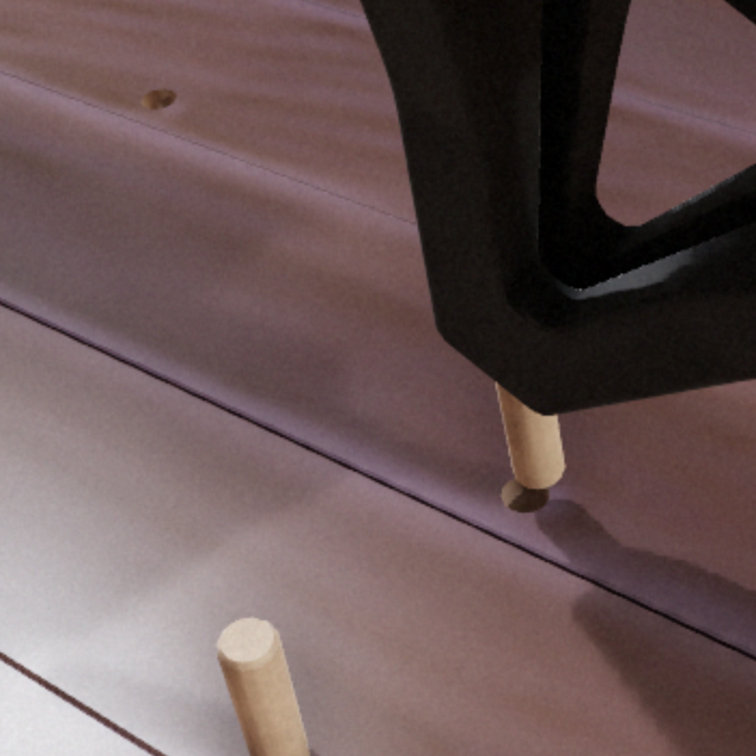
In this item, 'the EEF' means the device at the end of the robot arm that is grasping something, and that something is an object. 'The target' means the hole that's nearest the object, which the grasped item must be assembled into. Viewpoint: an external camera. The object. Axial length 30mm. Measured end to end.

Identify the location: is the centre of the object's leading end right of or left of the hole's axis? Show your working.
Bottom at (539, 473), hole at (525, 494)
Gap along the axis ≈ 4.2 mm
Pushed straight in, it lands at (540, 498)
Its miss has a component of 14.8 px right
Scale that way ≈ 9.04 px/mm
Offset = 14.8 / 9.04 = 1.6 mm
So: Right
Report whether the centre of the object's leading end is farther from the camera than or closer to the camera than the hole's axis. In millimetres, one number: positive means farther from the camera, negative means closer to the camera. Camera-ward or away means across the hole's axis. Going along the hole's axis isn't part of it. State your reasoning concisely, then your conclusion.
Bottom at (539, 473), hole at (525, 494)
Gap along the axis ≈ 4.2 mm
Pushed straight in, it lands at (540, 498)
Its miss has a component of 4.9 px closer to the camera
Scale that way ≈ 6.81 px/mm
Offset = 4.9 / 6.81 = 0.7 mm
So: -0.7
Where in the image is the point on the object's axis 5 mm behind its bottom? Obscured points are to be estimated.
(533, 440)
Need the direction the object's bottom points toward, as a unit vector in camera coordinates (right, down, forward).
[0.18, 0.69, 0.70]
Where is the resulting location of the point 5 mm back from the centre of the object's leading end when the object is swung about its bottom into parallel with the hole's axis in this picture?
(538, 442)
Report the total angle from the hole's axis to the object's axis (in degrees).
6
